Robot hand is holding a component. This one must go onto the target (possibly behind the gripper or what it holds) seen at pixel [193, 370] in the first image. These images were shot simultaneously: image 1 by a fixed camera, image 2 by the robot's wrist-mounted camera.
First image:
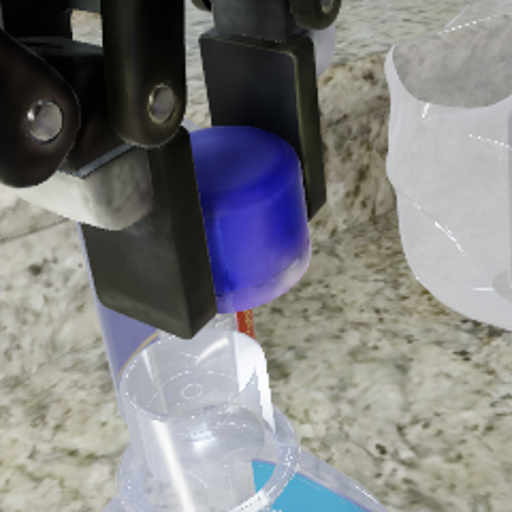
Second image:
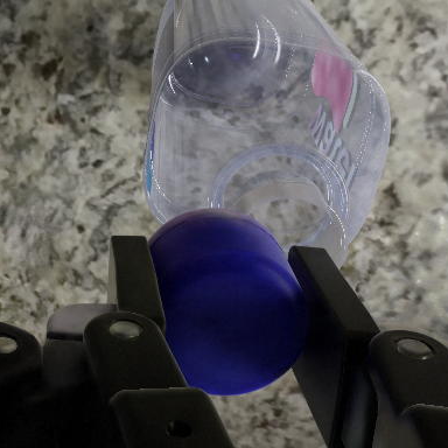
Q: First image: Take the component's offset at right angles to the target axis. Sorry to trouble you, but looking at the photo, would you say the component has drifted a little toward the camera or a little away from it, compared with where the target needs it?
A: away
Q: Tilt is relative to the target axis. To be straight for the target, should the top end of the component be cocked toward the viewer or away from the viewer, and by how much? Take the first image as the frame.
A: Away from the viewer, 6°
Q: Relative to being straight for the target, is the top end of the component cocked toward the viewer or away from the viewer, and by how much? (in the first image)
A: Toward the viewer, 6°
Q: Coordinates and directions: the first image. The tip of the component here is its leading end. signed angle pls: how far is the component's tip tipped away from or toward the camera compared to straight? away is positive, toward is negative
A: +6°
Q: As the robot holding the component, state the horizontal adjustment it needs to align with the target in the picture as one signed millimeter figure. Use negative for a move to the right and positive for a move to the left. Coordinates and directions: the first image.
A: +9.7 mm
